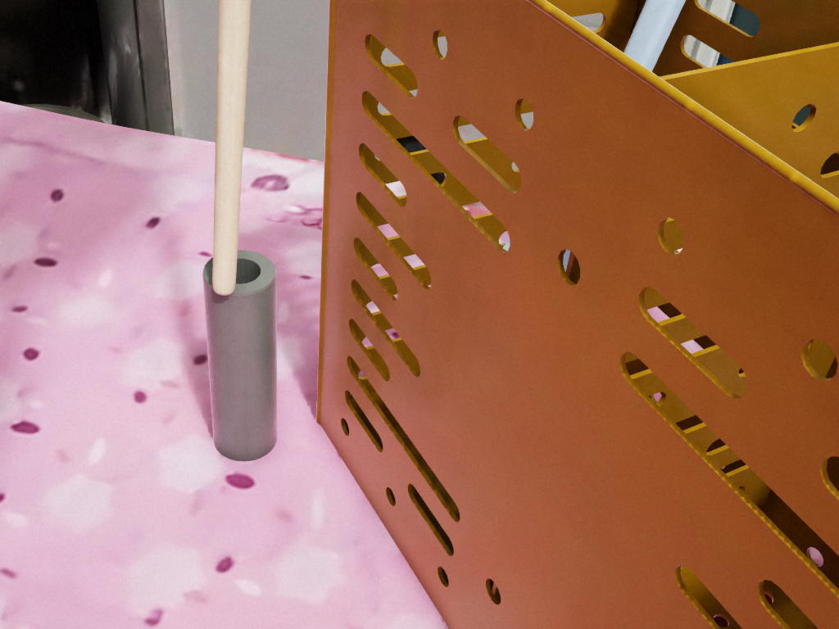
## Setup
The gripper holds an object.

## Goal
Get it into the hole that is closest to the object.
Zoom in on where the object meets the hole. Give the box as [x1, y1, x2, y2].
[120, 150, 320, 350]
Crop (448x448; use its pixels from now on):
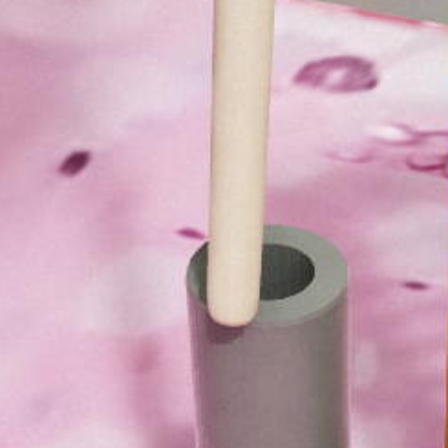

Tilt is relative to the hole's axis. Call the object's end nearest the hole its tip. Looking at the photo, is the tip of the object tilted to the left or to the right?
To the left.

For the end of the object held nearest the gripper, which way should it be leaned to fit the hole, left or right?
left

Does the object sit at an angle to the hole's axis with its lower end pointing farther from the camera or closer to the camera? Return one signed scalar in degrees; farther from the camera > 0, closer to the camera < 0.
-6

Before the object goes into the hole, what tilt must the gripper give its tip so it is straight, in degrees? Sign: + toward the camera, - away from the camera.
-6°

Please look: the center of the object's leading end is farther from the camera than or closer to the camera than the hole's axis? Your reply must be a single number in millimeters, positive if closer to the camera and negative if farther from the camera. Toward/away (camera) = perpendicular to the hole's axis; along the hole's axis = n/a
7
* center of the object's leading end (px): (232, 317)
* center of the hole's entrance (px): (267, 271)
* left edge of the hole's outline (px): (220, 273)
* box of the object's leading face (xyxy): [207, 304, 257, 331]
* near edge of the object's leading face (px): (233, 331)
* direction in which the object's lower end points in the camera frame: [-0.14, 0.83, 0.54]

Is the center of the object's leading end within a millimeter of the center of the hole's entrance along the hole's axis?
yes
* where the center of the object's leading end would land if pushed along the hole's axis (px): (232, 321)
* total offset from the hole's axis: 8 mm
